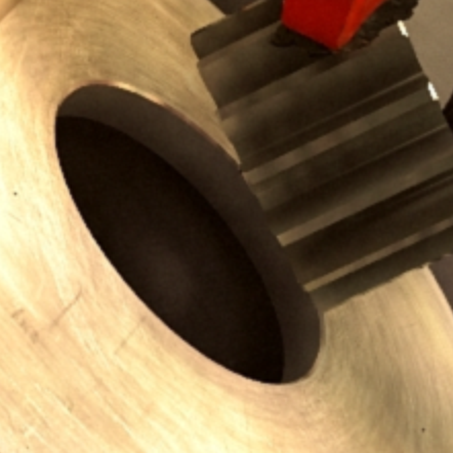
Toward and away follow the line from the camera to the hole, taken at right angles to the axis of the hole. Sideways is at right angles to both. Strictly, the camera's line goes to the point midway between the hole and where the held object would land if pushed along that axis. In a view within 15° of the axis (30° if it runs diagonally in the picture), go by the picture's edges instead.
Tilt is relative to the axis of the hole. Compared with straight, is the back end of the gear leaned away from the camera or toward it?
Away from the camera
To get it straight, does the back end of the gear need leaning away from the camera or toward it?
Toward the camera
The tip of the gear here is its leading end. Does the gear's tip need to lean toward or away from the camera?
It needs to lean away from the camera.
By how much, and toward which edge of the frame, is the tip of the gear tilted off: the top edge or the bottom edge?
15° toward the top edge
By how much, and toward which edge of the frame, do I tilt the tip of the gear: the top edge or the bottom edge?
15° toward the bottom edge
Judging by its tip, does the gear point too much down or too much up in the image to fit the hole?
up
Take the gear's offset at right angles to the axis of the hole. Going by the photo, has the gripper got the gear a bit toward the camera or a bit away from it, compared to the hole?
A bit away from the camera, 1.3 mm.
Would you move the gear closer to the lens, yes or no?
Yes
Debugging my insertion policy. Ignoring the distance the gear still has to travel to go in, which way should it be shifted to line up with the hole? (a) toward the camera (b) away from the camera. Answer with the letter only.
a
